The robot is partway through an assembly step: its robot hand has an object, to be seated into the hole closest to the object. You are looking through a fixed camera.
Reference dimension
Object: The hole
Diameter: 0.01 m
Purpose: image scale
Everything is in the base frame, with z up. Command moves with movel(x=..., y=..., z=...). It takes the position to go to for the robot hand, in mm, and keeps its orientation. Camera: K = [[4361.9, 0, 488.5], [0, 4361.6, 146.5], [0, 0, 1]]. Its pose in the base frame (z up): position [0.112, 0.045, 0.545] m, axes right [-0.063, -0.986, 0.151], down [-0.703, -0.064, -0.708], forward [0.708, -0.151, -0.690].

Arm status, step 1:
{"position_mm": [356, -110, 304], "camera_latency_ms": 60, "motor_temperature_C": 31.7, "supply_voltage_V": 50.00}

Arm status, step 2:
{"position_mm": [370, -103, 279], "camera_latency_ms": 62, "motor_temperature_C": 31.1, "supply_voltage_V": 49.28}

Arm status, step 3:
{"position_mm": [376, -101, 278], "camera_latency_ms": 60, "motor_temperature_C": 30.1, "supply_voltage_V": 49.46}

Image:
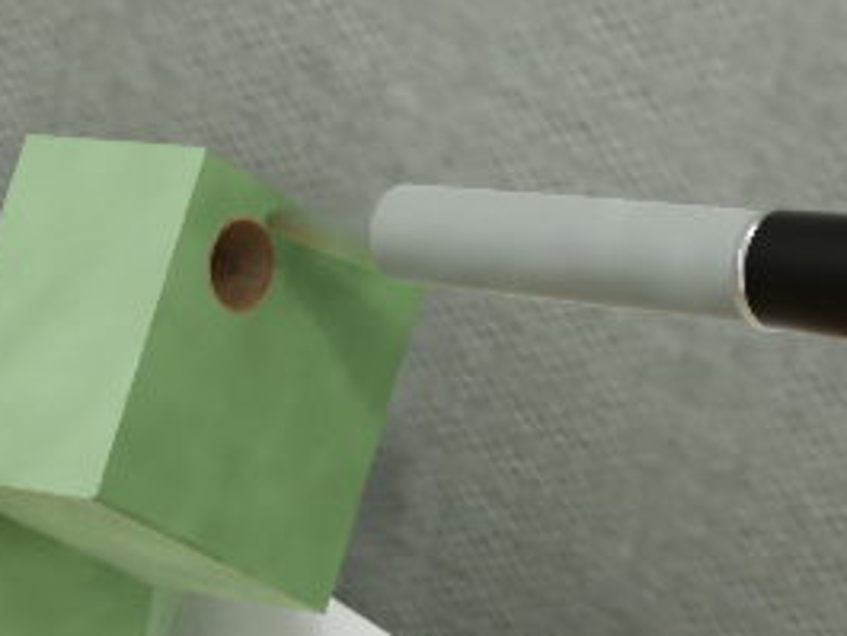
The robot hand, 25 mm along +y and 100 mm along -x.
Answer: movel(x=276, y=-76, z=278)
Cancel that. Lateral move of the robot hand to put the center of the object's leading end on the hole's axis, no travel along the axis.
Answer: movel(x=372, y=-100, z=275)
